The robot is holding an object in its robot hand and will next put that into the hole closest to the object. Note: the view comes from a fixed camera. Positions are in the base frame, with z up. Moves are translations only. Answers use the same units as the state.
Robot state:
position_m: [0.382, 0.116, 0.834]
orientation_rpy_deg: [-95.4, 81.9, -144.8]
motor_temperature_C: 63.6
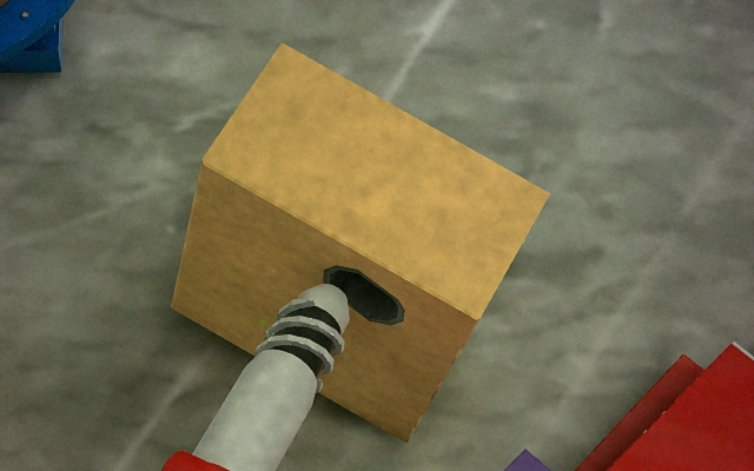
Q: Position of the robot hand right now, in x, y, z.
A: [0.382, 0.116, 0.834]

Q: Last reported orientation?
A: [-95.4, 81.9, -144.8]
